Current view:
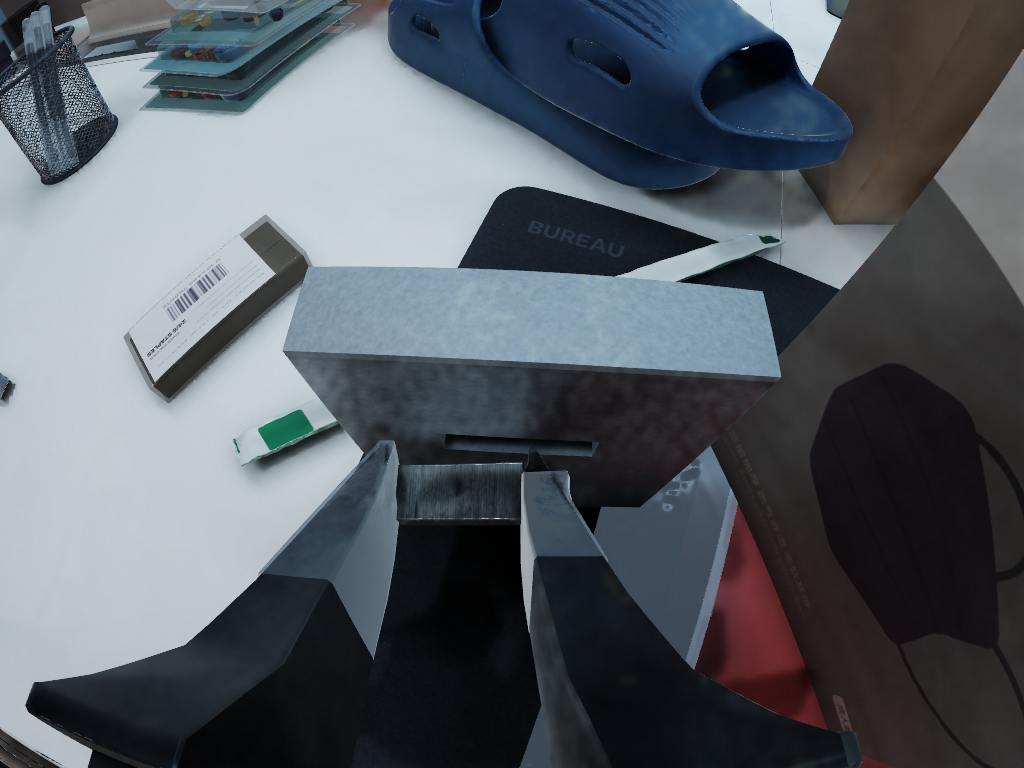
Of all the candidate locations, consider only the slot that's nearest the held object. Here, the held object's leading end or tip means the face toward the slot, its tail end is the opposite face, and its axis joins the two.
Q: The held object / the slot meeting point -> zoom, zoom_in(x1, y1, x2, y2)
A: zoom_in(280, 260, 770, 750)
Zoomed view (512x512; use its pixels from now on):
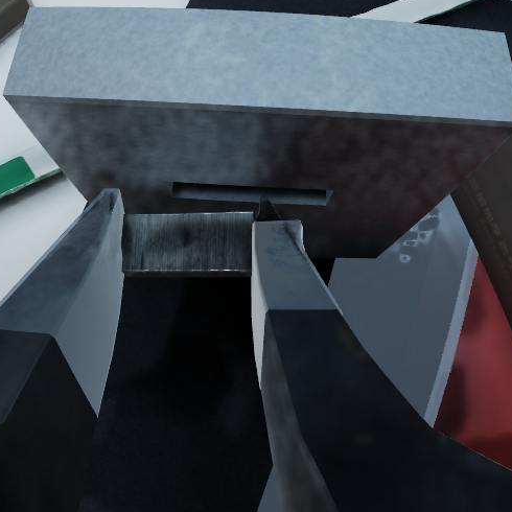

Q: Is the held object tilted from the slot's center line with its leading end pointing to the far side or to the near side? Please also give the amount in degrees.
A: far side, 1°

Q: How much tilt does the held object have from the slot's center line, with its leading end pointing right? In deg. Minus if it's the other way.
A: -2

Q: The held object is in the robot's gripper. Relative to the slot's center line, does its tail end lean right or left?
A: right

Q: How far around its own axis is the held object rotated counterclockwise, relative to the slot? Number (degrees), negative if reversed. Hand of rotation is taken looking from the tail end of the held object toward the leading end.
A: 10

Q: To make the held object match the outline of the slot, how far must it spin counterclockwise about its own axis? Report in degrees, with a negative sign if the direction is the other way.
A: -10

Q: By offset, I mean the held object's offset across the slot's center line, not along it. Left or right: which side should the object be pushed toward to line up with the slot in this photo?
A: right

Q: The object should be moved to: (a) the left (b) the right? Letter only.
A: b

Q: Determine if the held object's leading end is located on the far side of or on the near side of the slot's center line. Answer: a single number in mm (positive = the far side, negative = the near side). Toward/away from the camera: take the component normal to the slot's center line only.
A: 3.0

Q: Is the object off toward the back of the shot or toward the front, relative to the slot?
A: Toward the back

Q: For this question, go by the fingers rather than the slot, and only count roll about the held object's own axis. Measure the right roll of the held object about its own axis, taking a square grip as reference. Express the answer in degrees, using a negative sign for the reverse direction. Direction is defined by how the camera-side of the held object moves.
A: -10

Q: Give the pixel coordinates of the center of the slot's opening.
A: (249, 194)

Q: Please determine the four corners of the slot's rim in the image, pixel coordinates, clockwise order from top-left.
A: (165, 181), (334, 190), (326, 205), (171, 197)

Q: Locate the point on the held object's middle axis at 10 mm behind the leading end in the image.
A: (183, 262)

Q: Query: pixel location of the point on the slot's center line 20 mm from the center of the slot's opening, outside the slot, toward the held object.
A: (244, 289)

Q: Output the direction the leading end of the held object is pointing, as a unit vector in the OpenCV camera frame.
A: [0.01, -0.89, 0.45]

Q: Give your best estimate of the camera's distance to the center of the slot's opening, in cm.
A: 11.1 cm

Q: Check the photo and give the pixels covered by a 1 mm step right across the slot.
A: 4.8

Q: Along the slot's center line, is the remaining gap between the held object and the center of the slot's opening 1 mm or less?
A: no

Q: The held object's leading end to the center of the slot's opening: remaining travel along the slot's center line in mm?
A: 5.0 mm

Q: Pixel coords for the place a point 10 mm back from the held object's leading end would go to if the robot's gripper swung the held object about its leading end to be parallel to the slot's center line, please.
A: (181, 262)

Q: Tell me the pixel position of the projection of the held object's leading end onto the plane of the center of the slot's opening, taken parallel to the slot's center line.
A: (187, 194)

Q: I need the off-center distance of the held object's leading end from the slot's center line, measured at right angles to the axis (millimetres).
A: 13.4 mm
